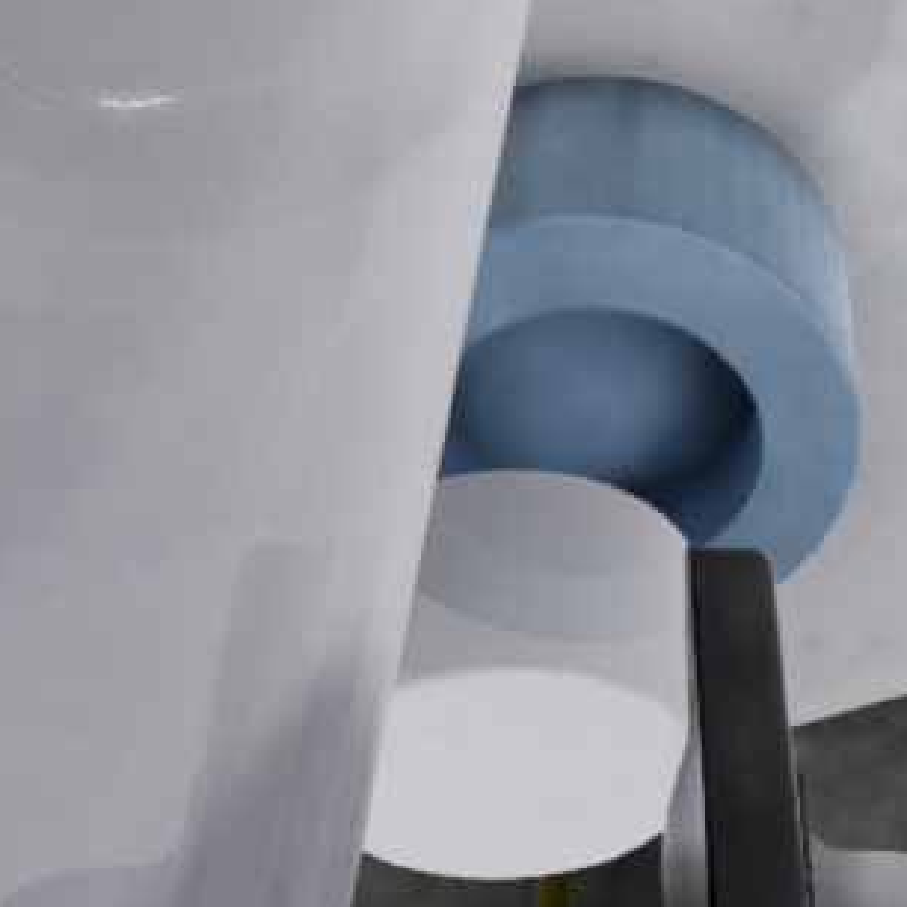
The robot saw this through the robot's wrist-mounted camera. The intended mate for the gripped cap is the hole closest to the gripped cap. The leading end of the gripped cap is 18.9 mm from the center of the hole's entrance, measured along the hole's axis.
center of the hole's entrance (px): x=593, y=447
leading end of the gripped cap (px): x=514, y=586
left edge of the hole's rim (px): x=420, y=432
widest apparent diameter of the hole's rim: 343 px
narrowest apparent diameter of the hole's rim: 268 px
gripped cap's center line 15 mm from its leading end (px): x=507, y=751
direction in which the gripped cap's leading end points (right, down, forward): [-0.10, -0.67, 0.73]
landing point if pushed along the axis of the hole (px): x=533, y=440
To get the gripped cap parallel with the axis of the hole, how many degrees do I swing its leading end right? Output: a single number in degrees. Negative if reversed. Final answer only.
4.1
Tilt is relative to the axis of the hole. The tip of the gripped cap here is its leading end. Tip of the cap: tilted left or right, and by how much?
Left by 4.1°
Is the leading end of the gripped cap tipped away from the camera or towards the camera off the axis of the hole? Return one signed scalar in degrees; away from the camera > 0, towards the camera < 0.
-11.9
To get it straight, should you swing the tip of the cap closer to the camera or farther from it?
farther
